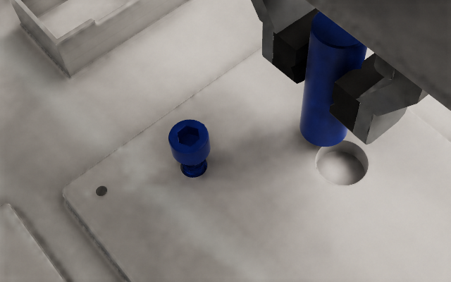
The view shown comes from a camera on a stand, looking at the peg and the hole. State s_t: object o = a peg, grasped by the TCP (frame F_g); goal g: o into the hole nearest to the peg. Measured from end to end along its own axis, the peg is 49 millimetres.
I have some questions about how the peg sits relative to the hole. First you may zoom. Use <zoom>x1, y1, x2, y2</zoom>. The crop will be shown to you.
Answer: <zoom>190, 0, 430, 240</zoom>
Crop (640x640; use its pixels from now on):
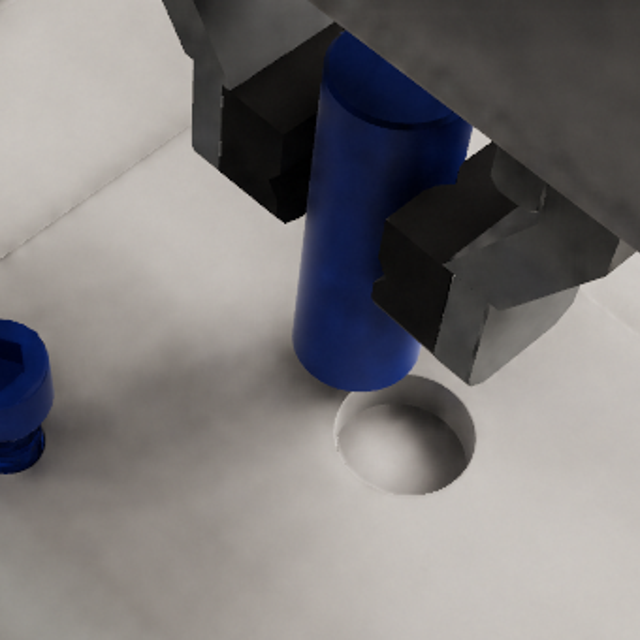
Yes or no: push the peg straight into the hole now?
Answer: No. Shift the peg 8.0 mm right and 9.3 mm to the near side. Then guide it straight in.
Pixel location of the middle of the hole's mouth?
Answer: [404, 433]
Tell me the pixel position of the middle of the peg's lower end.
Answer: [355, 340]
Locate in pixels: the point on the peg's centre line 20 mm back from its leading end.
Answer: [372, 243]
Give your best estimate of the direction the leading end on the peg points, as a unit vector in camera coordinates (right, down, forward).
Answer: [0.04, 0.54, 0.84]
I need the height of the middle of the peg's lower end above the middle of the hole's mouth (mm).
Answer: 4.7
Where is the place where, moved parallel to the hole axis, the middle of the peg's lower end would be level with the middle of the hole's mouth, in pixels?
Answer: [353, 359]
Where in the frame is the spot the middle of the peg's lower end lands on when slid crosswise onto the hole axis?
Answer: [408, 414]
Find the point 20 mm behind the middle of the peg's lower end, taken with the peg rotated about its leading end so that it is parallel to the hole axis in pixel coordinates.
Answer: [369, 247]
